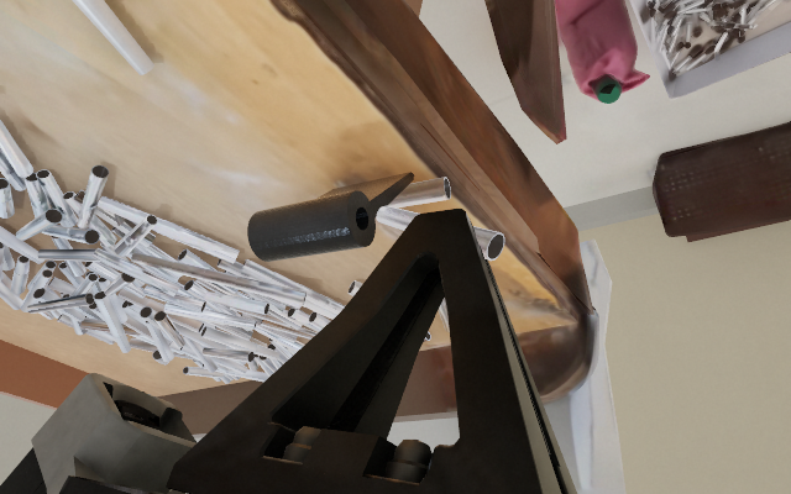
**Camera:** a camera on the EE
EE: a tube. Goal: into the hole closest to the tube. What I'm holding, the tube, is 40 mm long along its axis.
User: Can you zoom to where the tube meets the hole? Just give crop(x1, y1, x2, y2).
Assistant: crop(320, 140, 450, 270)
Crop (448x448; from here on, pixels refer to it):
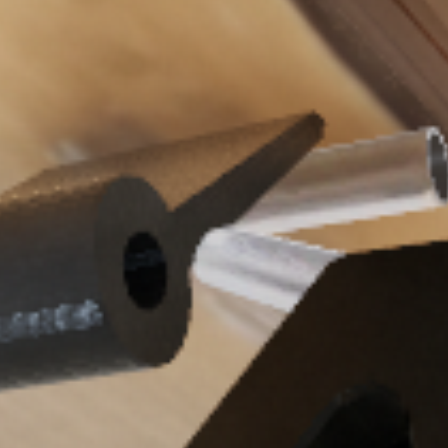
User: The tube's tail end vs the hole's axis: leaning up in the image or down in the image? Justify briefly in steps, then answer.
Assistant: Leading end at (218, 255)
10 mm back along its center line: (301, 279)
If it were straight, that would be at (322, 236)
The difference has a component of 37.7 px down in the image
At about 11.74 px/mm, that's 37.7 / 11.74 = 3.2 mm
Its tail end leans asin(3.2 / 10) = 19° that way, so its leading end points up in the image
Final answer: Down
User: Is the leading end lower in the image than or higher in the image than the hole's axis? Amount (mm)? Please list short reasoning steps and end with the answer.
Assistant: Leading end at (218, 255), hole at (145, 270)
Gap along the axis ≈ 7.7 mm
Pushed straight in, it lands at (142, 269)
Its miss has a component of 2.1 px up in the image
Scale that way ≈ 11.02 px/mm
Offset = 2.1 / 11.02 = 0.2 mm
Final answer: Higher, 0.2 mm
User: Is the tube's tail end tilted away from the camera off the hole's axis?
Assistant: No
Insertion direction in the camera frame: [-0.90, 0.13, 0.42]
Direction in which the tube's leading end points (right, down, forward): [-0.71, -0.25, 0.65]
